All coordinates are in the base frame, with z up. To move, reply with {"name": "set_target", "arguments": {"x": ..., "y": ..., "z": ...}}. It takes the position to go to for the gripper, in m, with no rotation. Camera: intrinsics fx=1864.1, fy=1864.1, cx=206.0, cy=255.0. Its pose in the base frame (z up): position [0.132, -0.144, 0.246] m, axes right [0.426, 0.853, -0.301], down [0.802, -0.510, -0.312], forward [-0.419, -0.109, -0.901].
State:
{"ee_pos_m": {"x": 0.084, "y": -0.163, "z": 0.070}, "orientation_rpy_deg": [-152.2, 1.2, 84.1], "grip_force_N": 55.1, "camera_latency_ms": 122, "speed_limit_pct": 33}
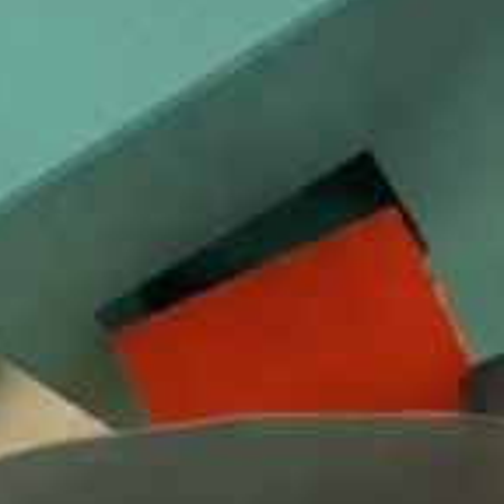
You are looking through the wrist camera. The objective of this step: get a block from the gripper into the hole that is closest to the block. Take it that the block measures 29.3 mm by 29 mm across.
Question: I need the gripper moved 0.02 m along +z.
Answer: {"name": "set_target", "arguments": {"x": 0.084, "y": -0.163, "z": 0.090}}

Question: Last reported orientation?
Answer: [-152.2, 1.2, 84.1]
